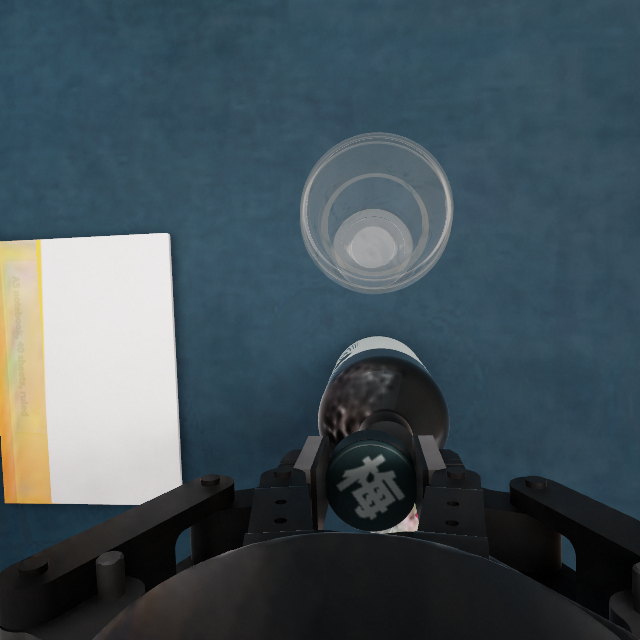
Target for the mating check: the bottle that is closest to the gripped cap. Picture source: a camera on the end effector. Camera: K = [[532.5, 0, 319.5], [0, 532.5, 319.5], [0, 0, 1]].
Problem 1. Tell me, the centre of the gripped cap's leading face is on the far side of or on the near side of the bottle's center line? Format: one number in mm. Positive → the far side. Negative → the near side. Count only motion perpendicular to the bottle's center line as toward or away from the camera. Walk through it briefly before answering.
Leading end at x=371, y=471, bottle at x=386, y=450
Gap along the axis ≈ 32.6 mm
Pushed straight on, it lands at x=370, y=445
Its miss has a component of 5.6 px to the near side
Scale that way ≈ 2.44 px/mm
Offset = 5.6 / 2.44 = 2.3 mm
So: -2.3
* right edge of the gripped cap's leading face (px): x=414, y=470
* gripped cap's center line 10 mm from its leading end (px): x=370, y=481
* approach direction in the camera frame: [0.09, -0.05, 0.99]
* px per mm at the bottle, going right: 2.5
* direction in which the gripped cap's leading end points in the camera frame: [0.10, -0.03, 0.99]
